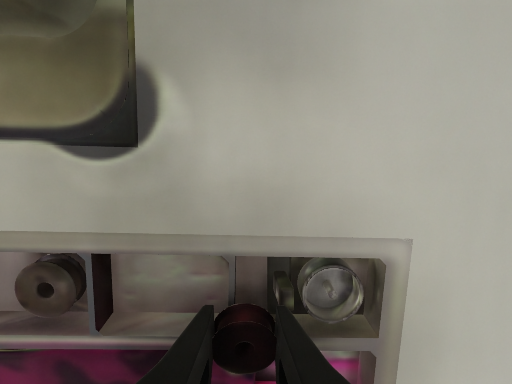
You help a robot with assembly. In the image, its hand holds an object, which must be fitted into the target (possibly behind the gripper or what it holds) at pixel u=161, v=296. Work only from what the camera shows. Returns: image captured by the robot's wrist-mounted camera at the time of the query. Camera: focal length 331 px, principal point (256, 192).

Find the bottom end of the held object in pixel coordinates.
(244, 328)
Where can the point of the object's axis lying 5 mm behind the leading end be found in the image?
(244, 340)
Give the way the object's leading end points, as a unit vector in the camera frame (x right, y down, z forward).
[-0.03, -0.37, 0.93]
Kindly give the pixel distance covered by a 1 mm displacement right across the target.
3.1
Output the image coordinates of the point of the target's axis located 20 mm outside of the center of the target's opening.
(143, 332)
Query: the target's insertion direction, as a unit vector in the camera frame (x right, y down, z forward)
[-0.03, -0.18, 0.98]
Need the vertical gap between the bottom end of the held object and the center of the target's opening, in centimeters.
0.36 cm
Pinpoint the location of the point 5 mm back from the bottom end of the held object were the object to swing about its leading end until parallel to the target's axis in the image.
(244, 337)
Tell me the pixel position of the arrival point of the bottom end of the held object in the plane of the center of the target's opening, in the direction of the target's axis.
(244, 322)
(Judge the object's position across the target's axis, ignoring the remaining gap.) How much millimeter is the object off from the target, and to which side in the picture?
28.8 mm to the right
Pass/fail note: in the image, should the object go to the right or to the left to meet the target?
To the left
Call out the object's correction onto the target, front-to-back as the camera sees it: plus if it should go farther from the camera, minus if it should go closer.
-3.1 mm
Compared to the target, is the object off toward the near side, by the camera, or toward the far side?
Toward the far side, 3.1 mm.
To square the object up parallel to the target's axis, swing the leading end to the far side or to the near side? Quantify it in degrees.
Far side, 11°
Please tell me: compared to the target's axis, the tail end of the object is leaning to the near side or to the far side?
Far side
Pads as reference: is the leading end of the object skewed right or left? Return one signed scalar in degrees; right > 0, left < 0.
-1
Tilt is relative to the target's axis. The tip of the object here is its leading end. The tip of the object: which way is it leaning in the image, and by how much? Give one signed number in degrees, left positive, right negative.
3°
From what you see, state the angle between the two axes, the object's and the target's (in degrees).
11°
